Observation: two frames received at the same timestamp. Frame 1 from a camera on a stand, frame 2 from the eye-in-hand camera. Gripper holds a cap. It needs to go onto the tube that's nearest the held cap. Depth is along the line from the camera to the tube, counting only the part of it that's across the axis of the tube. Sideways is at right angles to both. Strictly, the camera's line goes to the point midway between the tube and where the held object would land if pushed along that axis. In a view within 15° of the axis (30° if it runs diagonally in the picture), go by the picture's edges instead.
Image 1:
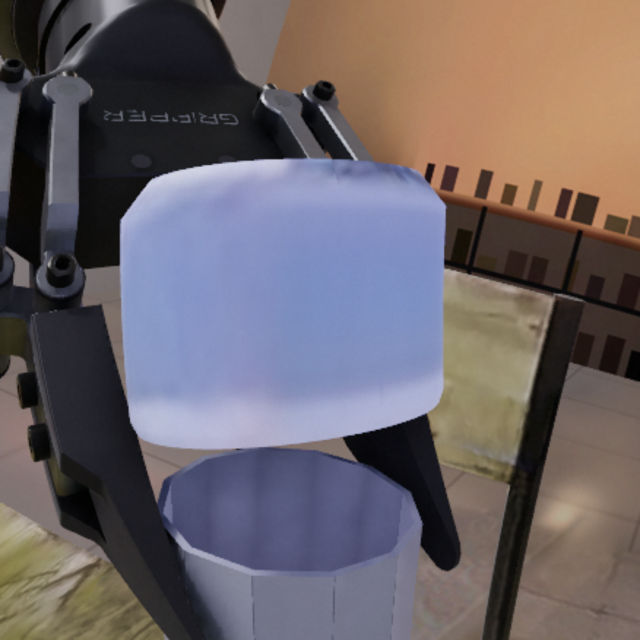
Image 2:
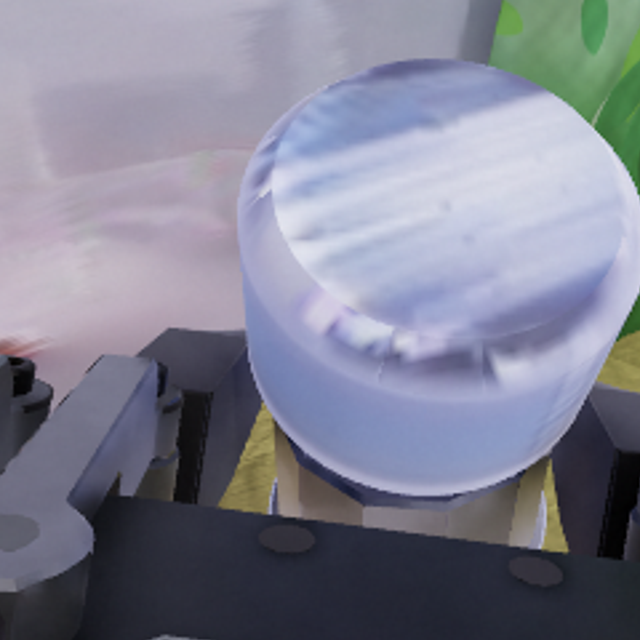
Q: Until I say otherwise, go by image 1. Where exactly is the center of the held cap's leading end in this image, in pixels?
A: [286, 407]

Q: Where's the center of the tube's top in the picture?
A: [288, 502]

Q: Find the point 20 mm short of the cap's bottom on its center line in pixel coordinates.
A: [282, 277]

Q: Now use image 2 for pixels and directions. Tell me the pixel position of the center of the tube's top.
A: [418, 383]

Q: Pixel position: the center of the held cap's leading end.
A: [423, 327]

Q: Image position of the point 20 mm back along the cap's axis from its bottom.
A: [439, 251]

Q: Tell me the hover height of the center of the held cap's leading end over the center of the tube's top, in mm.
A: 15

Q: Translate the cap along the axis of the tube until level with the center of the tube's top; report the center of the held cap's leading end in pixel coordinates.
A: [418, 394]

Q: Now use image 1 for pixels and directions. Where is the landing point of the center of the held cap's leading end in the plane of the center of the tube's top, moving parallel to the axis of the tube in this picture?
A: [280, 496]

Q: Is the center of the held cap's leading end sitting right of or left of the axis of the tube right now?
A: left

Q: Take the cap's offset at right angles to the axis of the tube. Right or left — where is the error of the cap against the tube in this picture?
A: Left

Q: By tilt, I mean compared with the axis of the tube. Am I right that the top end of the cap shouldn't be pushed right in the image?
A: No

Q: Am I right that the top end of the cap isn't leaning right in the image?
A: Yes

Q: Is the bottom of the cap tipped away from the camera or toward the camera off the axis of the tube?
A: toward

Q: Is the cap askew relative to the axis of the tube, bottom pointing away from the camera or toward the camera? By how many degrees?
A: 9.0° toward

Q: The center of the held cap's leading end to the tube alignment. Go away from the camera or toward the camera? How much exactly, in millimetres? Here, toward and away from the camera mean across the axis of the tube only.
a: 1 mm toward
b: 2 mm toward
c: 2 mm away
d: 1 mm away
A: b

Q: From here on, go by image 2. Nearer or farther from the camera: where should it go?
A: farther

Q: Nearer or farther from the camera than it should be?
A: nearer
